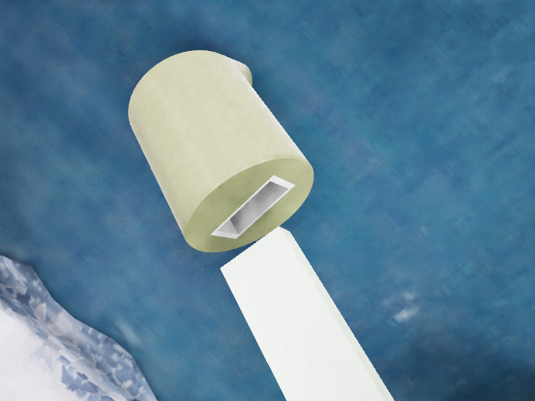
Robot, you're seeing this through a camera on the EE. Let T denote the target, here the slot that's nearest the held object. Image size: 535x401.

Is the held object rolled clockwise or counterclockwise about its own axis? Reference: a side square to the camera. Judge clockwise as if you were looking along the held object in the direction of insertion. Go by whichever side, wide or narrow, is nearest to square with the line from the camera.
Counterclockwise
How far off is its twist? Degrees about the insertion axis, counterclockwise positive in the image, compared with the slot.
-9
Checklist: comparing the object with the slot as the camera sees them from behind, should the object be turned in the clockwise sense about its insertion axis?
No
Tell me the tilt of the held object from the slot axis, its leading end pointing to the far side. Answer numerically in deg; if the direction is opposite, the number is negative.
-3
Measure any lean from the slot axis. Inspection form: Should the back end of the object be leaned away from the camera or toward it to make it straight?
The back end should be leaned 3° toward the camera.
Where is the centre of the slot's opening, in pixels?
[253, 209]
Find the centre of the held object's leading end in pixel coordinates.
[255, 249]
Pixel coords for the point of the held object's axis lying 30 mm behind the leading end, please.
[316, 358]
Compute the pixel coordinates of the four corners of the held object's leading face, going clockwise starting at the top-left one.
[220, 268], [278, 226], [289, 231], [235, 270]
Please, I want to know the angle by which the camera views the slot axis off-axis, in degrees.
62°
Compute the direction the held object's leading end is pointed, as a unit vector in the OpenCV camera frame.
[-0.48, -0.78, 0.41]
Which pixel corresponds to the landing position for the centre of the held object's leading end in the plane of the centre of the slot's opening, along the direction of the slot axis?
[238, 219]
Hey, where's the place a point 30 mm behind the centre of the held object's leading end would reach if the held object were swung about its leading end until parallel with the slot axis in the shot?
[317, 357]
